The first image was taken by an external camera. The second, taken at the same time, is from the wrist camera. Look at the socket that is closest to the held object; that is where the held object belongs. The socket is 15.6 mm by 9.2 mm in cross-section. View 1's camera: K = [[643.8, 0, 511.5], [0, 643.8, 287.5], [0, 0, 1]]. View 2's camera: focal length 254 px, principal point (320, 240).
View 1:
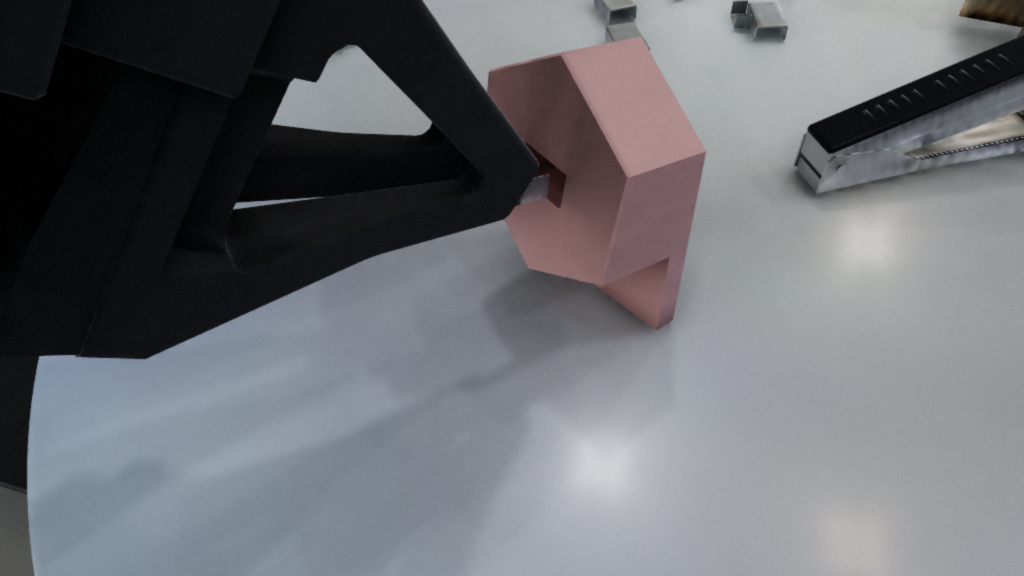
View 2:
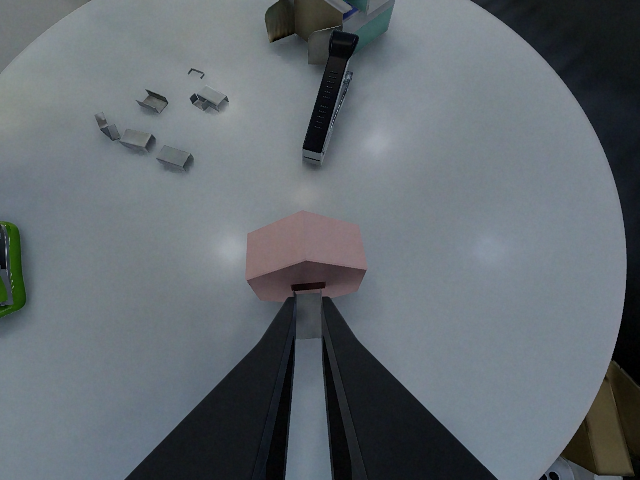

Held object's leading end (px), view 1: (532, 175)
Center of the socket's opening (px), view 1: (542, 175)
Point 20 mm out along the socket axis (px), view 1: (467, 198)
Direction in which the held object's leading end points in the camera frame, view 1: [0.85, -0.27, 0.45]
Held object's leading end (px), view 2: (307, 291)
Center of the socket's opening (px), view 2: (308, 286)
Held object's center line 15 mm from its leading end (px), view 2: (308, 326)
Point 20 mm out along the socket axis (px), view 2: (312, 333)
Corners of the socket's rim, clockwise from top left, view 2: (290, 284), (325, 281), (325, 288), (291, 291)
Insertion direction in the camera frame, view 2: [-0.10, -0.87, 0.49]
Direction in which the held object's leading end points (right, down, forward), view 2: [-0.03, -0.86, 0.51]
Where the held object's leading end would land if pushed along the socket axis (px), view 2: (307, 286)
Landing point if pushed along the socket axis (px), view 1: (541, 173)

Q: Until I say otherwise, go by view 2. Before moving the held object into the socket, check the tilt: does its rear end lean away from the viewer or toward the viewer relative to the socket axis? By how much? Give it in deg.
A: Toward, 1°

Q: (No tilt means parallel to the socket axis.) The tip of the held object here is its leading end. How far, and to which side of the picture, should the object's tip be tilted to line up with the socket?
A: 4° to the left

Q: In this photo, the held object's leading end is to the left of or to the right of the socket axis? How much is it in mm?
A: Left, 0.5 mm

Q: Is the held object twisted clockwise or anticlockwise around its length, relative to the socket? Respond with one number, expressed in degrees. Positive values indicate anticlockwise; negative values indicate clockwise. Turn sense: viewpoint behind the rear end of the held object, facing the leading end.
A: +7
